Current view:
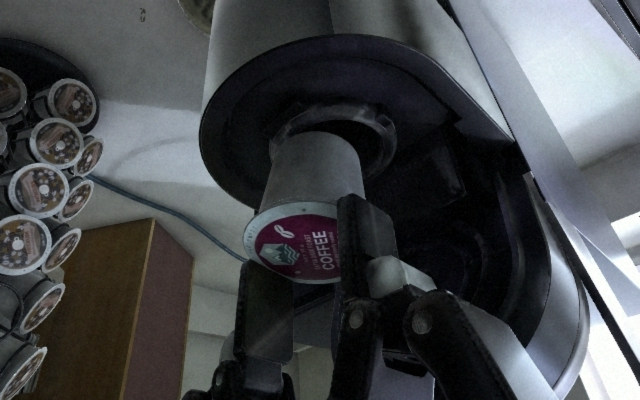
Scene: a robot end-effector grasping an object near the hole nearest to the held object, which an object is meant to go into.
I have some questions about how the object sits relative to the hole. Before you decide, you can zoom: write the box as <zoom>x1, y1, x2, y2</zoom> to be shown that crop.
<zoom>210, 90, 440, 320</zoom>
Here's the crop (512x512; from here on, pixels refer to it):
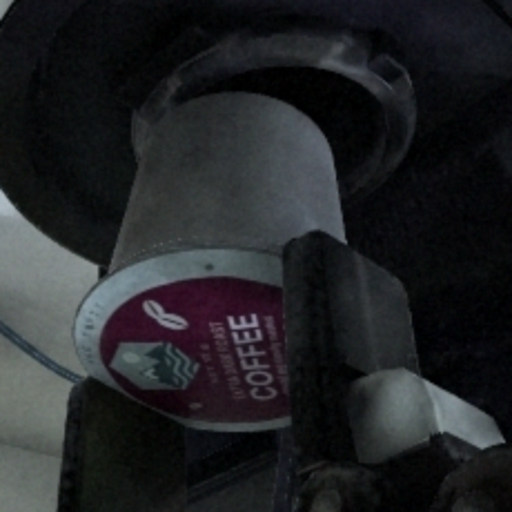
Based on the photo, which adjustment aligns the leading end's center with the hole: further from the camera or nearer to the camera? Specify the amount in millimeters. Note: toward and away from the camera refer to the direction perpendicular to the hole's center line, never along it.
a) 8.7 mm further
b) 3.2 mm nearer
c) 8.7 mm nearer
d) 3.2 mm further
d
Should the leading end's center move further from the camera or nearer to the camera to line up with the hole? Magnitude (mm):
further, 3.2 mm
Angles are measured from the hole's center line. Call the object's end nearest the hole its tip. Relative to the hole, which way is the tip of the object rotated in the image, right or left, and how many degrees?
Right, 6 degrees
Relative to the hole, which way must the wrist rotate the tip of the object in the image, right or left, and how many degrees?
Left, 6 degrees
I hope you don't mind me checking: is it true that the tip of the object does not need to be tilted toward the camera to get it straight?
No
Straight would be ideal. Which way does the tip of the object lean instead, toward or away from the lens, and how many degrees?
Away from the lens, 8°
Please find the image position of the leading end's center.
[238, 165]
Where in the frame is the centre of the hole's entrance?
[276, 151]
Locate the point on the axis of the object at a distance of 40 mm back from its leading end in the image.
[227, 328]
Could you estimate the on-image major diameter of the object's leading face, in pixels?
191 px
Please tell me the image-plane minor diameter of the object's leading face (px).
141 px
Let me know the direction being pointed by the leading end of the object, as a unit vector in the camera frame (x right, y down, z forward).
[0.04, -0.74, 0.68]
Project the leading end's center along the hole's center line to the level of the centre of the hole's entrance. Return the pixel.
[235, 145]
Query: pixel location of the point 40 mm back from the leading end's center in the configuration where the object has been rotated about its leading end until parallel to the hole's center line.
[256, 344]
